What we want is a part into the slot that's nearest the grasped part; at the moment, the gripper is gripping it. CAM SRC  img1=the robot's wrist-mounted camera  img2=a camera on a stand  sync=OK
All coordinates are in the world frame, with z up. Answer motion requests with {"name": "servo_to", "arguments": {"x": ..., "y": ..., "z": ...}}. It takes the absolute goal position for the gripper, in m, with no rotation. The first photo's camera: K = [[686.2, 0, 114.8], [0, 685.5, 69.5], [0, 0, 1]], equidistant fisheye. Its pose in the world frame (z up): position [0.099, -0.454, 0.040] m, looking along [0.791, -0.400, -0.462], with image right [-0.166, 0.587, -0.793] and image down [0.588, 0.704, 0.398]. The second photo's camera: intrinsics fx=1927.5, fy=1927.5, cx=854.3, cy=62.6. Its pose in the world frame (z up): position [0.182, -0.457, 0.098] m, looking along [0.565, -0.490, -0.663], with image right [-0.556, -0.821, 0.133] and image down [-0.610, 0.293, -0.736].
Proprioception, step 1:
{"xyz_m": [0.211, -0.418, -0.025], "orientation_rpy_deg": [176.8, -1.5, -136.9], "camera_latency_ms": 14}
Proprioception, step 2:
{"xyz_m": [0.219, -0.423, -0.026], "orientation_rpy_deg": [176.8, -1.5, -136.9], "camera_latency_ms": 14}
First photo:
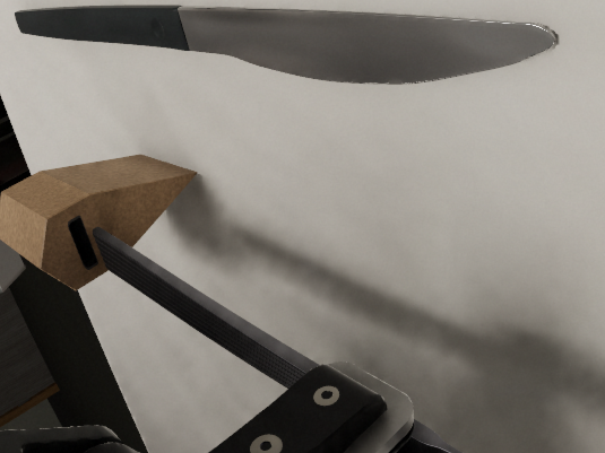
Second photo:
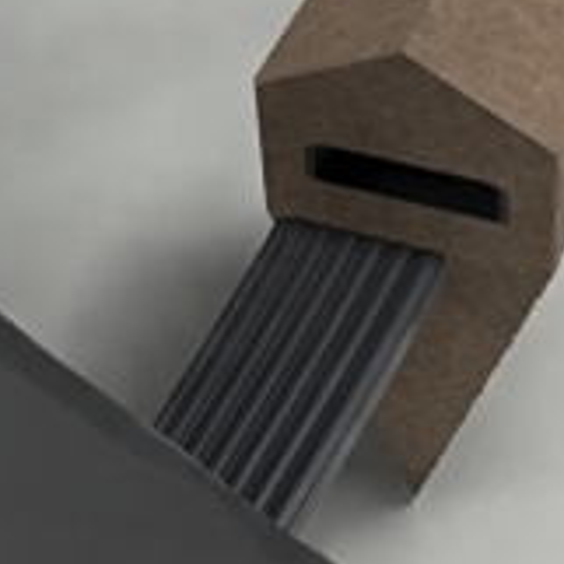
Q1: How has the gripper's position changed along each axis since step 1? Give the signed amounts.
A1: [0.008, -0.005, -0.001]
